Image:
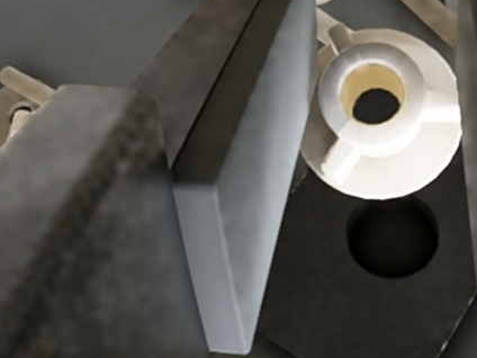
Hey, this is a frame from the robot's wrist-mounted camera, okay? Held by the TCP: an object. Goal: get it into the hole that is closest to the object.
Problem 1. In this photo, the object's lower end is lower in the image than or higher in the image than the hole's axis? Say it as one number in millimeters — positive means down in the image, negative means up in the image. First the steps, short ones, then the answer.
Lower end at (377, 114), hole at (392, 233)
Gap along the axis ≈ 94.6 mm
Pushed straight in, it lands at (392, 260)
Its miss has a component of 27.4 px down in the image
Scale that way ≈ 3.63 px/mm
Offset = 27.4 / 3.63 = 7.5 mm
Answer: +7.5
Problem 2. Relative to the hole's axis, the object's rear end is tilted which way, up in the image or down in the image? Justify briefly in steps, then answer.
Lower end at (377, 114)
10 mm back along its center line: (375, 103)
If it were straight, that would be at (374, 82)
The difference has a component of 20.2 px down in the image
At about 7.01 px/mm, that's 20.2 / 7.01 = 2.9 mm
Its rear end leans asin(2.9 / 10) = 17° that way, so its lower end points up in the image
Answer: Down
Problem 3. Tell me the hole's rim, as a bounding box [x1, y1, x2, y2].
[345, 190, 439, 278]
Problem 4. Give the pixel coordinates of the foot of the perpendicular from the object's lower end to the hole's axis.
(378, 66)
